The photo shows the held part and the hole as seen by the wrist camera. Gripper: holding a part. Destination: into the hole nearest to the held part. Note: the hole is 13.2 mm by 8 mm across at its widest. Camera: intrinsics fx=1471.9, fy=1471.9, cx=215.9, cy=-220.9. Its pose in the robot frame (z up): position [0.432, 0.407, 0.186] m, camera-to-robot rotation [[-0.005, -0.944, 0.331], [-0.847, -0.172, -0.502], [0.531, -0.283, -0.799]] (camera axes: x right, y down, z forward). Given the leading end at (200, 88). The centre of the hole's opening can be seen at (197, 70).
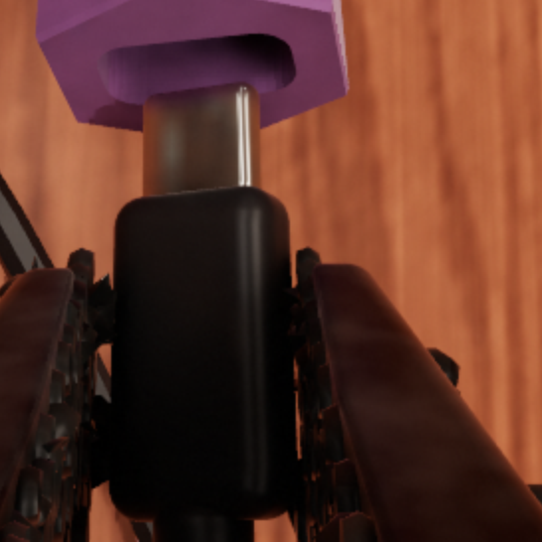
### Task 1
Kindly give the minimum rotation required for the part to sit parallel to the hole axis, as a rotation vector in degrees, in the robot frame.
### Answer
[0, 11, -6]
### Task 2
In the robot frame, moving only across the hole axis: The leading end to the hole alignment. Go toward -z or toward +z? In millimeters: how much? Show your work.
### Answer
Move to the right ≈ -0.2 mm, along [0.02, -0.85, 0.52]
Move away from the viewer ≈ 0.0 mm, along [-0.36, -0.49, -0.79]
z: -0.2 × 0.52 + 0.0 × -0.79 = -0.1 mm
Answer: -z, 0.1 mm
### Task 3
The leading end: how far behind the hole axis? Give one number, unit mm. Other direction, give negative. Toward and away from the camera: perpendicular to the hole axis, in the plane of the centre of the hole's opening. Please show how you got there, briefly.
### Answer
Leading end at (200, 88), hole at (197, 70)
Gap along the axis ≈ 1.4 mm
Pushed straight in, it lands at (200, 70)
Its miss has a component of 0.1 px toward the viewer
Scale that way ≈ 7.37 px/mm
Offset = 0.1 / 7.37 = 0.0 mm
Answer: 0.0
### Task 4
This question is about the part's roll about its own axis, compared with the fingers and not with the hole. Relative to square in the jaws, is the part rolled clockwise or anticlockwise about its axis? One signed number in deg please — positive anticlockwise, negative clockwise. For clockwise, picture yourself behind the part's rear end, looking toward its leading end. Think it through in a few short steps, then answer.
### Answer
Across its leading end, its midline runs from (146, 96) to (256, 80)
Square in the fingers, that would run from (139, 89) to (261, 88)
So it's rolled about 25° anticlockwise
Answer: 25
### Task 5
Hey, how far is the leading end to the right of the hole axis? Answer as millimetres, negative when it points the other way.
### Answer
0.2
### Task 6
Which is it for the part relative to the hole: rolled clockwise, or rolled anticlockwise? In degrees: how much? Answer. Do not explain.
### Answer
Anticlockwise, 16 deg
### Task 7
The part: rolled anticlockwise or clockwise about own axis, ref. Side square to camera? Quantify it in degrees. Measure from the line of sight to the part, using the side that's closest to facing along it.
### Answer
Anticlockwise, 25 deg
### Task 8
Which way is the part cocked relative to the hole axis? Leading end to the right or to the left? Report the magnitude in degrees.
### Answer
Right, 1 deg
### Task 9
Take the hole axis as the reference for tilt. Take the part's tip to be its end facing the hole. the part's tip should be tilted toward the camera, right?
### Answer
no
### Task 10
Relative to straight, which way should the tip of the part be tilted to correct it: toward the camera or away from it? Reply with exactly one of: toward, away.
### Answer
away
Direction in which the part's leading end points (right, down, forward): [-0.01, -0.88, 0.47]
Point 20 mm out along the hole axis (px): (202, 370)
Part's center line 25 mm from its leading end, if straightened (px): (208, 486)
